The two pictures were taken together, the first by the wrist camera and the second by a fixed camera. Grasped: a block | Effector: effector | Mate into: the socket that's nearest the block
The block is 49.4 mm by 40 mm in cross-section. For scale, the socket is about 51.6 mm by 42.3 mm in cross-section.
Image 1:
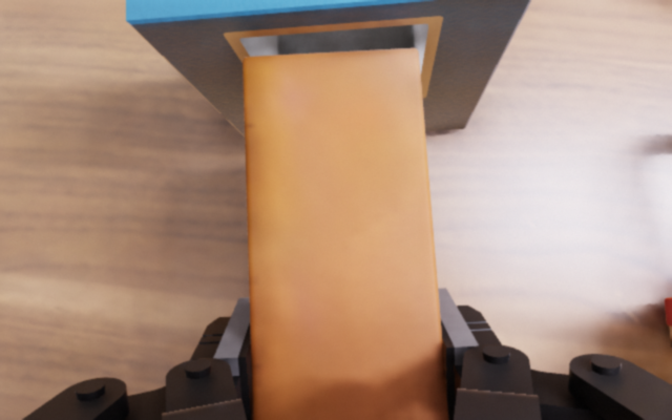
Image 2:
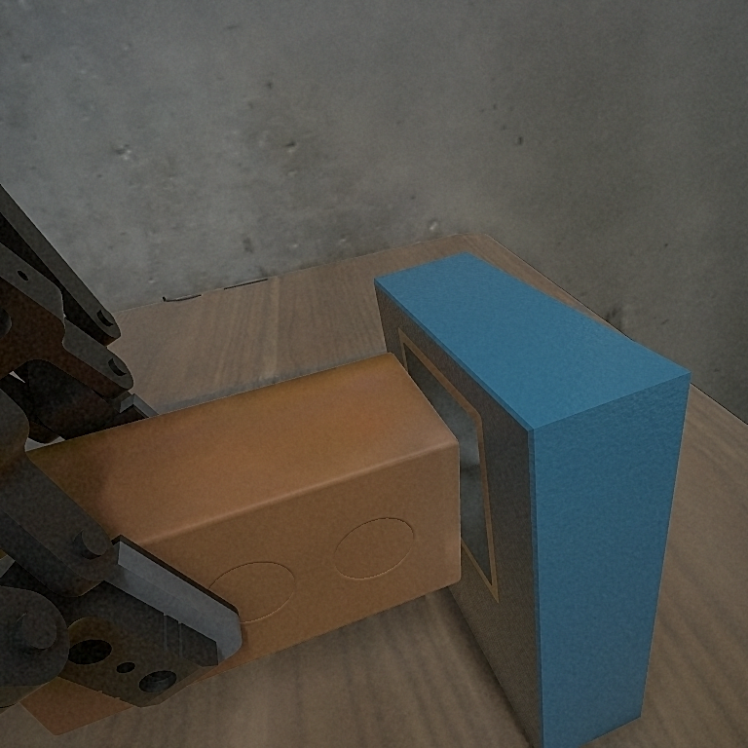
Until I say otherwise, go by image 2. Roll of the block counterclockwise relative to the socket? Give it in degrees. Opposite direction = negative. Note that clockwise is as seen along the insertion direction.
-5.0
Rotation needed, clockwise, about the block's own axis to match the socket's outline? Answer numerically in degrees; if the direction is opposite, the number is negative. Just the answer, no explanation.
-5.0
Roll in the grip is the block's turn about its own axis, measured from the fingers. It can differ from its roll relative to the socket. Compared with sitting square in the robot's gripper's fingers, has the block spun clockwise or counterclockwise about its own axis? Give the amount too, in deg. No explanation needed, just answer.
Clockwise, 0.3 degrees
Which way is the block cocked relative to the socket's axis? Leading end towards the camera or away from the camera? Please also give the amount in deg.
Away, 2.7 degrees
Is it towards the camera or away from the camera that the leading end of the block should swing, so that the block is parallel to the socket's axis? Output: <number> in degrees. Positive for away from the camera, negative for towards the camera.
-2.7
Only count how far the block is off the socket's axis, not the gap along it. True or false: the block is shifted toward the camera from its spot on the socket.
False
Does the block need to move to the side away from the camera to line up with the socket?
No
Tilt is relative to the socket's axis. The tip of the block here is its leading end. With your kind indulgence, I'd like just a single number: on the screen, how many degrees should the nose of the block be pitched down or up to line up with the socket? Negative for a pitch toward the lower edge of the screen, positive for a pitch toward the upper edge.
+1.6°
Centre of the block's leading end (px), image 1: [331, 90]
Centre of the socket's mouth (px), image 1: [341, 71]
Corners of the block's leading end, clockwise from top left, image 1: [241, 54], [418, 45], [397, 116], [267, 123]
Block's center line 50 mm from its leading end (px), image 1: [341, 278]
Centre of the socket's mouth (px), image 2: [446, 459]
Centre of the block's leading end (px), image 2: [427, 464]
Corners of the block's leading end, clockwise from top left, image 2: [392, 349], [460, 440], [462, 582], [405, 479]
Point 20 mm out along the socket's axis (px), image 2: [373, 485]
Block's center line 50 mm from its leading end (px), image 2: [239, 525]
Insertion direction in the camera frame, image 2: [0.94, -0.30, 0.17]
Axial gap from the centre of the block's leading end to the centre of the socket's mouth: 4.4 mm
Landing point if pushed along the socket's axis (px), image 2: [442, 458]
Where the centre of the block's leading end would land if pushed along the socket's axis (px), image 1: [330, 74]
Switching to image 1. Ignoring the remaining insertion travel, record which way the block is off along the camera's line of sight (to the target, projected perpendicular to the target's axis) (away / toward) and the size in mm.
Away, 2.1 mm
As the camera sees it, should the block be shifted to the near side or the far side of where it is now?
the near side
